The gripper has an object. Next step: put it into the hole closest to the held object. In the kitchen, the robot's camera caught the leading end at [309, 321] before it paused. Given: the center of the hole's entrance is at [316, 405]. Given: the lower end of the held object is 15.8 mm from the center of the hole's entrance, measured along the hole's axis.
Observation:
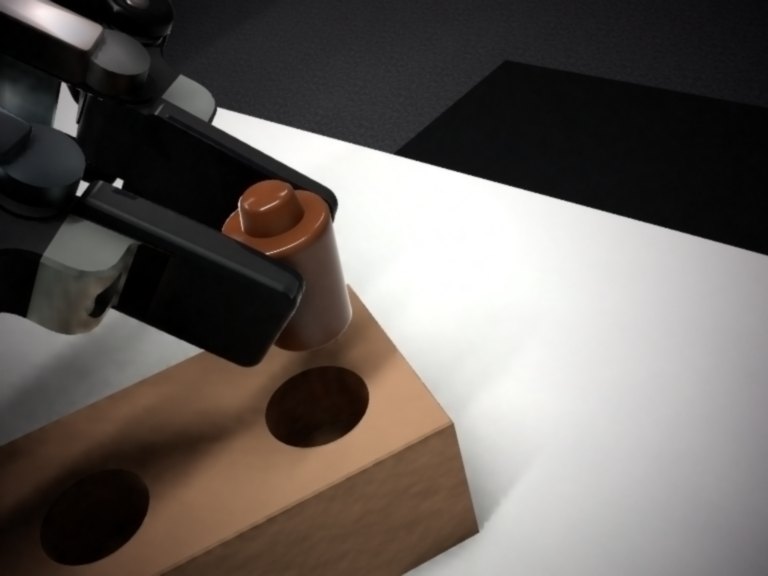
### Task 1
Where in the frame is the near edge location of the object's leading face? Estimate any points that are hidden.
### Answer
[319, 348]

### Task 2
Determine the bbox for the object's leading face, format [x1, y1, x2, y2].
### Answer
[266, 292, 352, 353]

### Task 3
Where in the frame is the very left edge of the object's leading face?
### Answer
[267, 337]

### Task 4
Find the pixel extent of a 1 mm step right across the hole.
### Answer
5.1

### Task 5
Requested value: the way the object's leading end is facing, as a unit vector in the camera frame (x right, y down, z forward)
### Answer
[0.20, 0.76, 0.62]

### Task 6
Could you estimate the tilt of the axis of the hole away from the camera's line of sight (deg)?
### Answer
45°

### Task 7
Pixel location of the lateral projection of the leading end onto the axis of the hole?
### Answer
[295, 349]

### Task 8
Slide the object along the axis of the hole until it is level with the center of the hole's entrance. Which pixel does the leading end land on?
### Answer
[329, 377]

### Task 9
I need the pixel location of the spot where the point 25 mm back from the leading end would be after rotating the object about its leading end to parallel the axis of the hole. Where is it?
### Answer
[272, 218]

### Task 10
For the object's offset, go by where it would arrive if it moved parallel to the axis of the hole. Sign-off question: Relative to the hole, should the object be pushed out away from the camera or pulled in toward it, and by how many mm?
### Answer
In toward the camera, 6 mm

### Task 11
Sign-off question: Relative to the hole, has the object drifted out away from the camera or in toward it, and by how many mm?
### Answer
Out away from the camera, 6 mm

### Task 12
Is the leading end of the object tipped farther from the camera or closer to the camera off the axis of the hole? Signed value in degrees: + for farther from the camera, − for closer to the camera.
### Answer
-1

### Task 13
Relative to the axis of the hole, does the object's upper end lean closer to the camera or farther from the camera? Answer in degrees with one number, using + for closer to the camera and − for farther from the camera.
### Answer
-1
